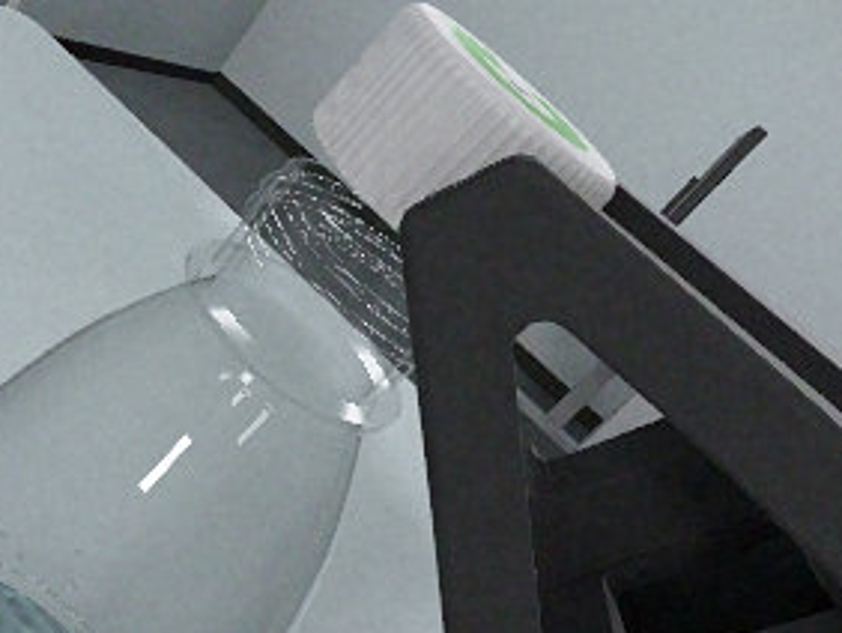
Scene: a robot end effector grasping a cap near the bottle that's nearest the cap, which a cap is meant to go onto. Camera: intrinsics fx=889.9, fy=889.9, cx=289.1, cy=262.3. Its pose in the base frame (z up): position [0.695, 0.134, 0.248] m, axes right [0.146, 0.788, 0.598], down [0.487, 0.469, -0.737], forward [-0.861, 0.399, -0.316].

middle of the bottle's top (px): (381, 229)
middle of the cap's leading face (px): (416, 198)
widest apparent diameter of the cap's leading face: 269 px
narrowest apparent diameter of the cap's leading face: 66 px
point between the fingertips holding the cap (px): (458, 146)
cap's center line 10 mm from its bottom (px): (475, 135)
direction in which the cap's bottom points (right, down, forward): [-0.62, 0.69, 0.38]
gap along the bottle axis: 5 mm
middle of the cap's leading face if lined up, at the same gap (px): (409, 195)
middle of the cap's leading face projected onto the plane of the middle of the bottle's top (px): (388, 230)
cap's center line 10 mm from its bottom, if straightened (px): (472, 131)

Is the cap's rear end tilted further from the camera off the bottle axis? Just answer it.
no

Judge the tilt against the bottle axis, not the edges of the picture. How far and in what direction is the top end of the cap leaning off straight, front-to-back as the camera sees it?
4° toward the camera

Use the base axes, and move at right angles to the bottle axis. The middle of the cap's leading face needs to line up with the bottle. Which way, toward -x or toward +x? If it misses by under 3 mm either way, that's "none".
none

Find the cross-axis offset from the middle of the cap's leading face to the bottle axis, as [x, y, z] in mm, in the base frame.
[1.0, -1.4, 0.0]

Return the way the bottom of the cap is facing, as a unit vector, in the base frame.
[-0.08, -0.01, -1.00]
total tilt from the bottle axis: 5 degrees
